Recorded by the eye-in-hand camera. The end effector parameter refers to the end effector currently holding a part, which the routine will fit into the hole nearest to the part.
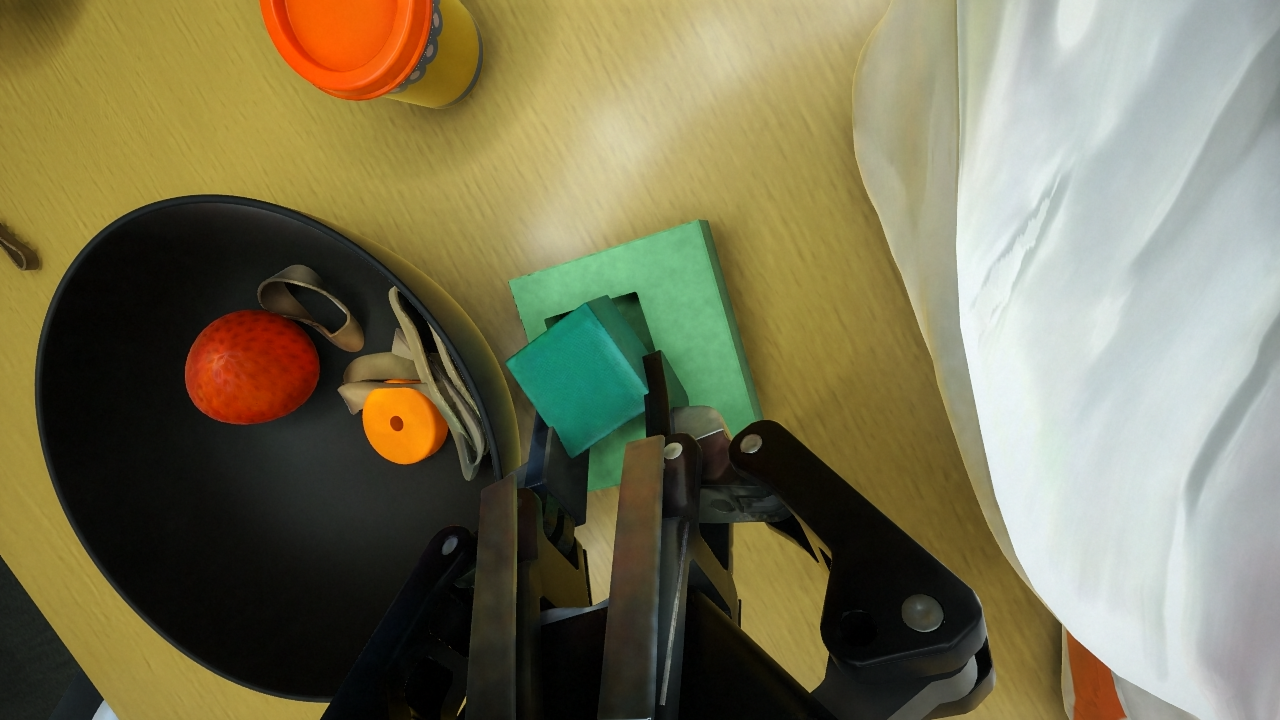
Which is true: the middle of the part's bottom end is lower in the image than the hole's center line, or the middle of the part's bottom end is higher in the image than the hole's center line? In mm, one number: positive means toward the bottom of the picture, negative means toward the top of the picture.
0.5
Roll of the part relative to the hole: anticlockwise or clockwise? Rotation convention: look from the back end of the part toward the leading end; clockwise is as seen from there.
Anticlockwise
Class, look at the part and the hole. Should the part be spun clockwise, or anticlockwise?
clockwise
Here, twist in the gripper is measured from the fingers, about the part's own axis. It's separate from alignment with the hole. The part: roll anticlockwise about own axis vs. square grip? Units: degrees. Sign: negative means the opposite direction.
12
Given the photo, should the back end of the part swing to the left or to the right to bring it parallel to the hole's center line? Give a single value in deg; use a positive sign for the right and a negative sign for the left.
0
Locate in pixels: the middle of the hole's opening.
x=605, y=358
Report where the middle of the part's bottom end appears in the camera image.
x=601, y=364
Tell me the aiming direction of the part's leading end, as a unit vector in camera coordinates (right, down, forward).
[0.21, -0.22, 0.95]
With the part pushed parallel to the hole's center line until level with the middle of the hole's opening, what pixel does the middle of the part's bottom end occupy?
x=606, y=360
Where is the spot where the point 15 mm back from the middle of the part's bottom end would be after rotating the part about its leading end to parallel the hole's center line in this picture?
x=587, y=376
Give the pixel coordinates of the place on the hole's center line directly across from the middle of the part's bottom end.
x=600, y=363
